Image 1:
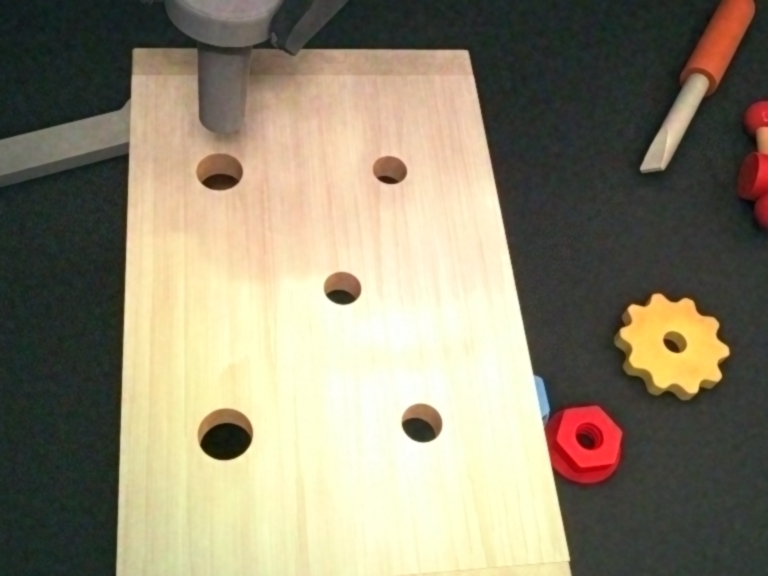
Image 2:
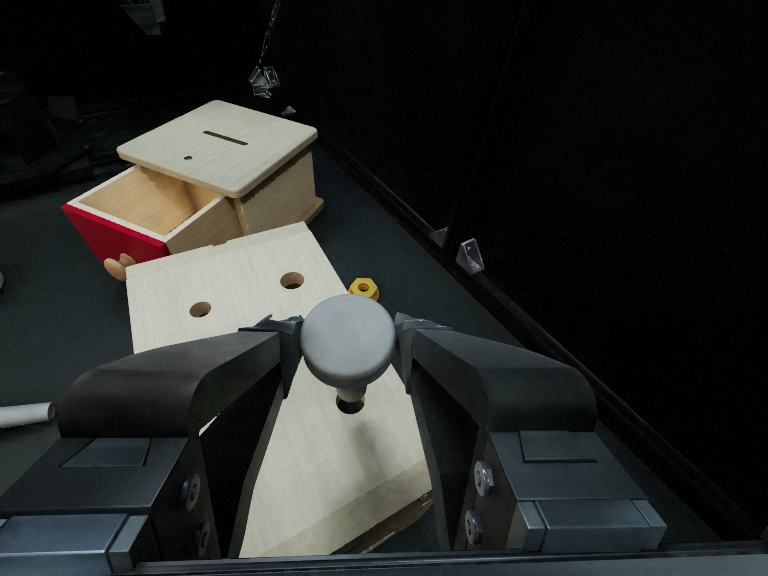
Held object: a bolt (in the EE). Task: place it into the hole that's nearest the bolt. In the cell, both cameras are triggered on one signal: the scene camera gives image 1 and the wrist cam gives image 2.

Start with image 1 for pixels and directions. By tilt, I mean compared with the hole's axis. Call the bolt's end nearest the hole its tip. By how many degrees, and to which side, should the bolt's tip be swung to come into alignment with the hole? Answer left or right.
3.8 degrees, right

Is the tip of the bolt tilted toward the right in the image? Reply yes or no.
no

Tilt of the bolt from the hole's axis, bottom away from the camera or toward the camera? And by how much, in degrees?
Toward, 4.1 degrees

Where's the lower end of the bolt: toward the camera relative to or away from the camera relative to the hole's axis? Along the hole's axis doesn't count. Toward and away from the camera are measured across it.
Away

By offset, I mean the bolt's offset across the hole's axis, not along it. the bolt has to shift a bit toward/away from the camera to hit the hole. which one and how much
toward, 4 mm

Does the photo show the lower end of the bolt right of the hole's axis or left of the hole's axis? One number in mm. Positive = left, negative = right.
-2

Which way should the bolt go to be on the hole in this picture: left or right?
left
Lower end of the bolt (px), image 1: x=221, y=117
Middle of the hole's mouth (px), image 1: x=219, y=171
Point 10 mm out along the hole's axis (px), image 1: x=218, y=153
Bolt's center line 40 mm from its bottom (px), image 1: x=225, y=19
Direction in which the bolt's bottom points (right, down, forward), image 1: [-0.17, 0.55, 0.82]
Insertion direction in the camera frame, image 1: [-0.12, 0.49, 0.87]
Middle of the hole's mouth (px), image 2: x=350, y=399
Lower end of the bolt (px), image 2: x=351, y=387
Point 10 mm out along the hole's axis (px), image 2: x=350, y=391
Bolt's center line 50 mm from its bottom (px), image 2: x=348, y=338
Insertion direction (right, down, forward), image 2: [-0.08, 0.66, 0.75]
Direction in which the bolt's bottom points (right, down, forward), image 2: [-0.05, 0.58, 0.81]
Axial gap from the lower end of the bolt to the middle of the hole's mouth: 24 mm
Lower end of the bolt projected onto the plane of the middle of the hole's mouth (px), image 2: x=351, y=407
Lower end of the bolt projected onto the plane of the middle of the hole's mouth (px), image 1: x=223, y=162

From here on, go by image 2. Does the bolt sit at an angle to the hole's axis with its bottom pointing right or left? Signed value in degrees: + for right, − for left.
1.5
